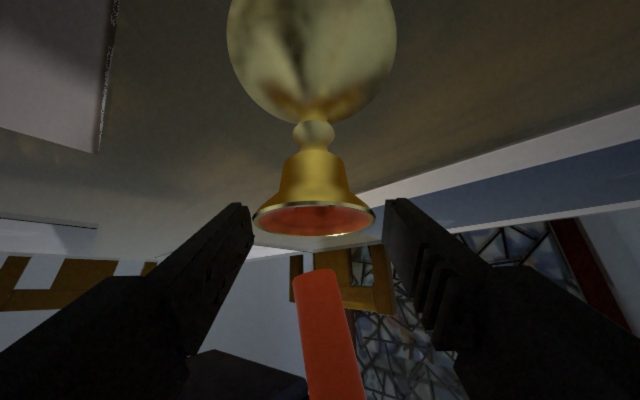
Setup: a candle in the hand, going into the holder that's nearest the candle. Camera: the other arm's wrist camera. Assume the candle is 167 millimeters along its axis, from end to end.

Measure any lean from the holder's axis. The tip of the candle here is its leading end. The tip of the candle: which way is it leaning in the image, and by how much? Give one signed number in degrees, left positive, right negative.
11°
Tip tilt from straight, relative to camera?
8° away from the camera.
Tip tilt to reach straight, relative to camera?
8° toward the camera.
